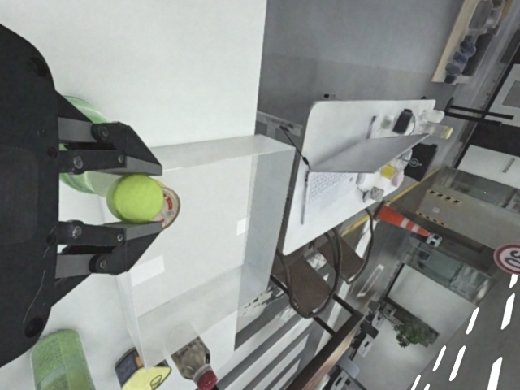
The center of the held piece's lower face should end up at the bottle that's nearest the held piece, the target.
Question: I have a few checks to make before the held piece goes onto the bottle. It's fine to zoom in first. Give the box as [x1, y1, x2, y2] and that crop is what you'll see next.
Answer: [60, 140, 160, 240]
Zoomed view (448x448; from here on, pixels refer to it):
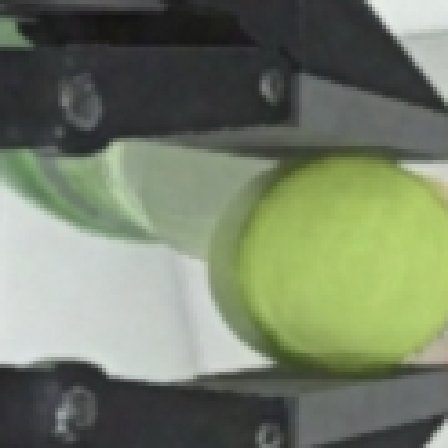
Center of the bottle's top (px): [239, 188]
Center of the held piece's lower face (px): [327, 263]
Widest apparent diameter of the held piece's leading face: 228 px
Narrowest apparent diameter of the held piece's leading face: 214 px
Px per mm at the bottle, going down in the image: 6.0
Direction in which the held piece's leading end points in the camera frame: [-0.74, 0.01, 0.68]
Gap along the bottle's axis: 0.0268 m
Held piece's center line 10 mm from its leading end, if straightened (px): [353, 295]
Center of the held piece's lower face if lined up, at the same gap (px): [299, 265]
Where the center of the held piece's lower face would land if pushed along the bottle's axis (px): [265, 188]

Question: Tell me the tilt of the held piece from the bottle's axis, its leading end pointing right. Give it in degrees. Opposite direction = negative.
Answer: -10

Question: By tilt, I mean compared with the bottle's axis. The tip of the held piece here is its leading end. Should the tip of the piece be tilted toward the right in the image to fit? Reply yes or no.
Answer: yes

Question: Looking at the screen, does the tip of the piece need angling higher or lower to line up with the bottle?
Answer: Higher

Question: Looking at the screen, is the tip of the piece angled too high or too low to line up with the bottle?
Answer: Too low

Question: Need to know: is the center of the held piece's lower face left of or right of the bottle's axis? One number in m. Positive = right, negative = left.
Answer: 0.0034

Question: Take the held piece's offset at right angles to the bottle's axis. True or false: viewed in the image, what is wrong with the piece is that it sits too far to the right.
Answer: True
